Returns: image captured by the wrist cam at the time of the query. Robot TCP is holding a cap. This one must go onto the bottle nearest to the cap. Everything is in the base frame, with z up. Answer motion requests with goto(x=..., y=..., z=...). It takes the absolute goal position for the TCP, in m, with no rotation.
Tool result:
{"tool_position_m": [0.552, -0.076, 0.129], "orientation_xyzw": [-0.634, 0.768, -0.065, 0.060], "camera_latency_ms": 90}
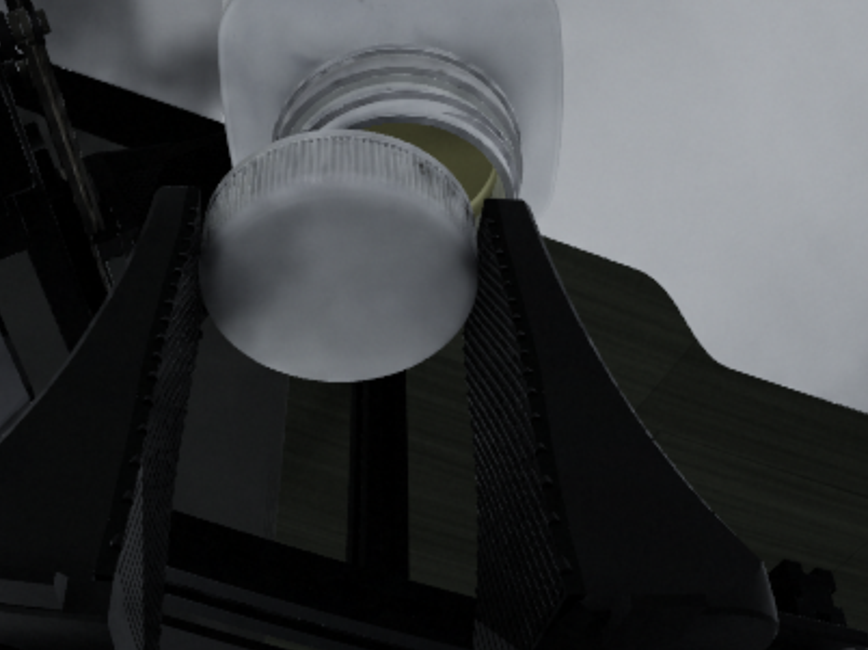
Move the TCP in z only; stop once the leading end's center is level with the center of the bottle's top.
goto(x=0.552, y=-0.076, z=0.124)
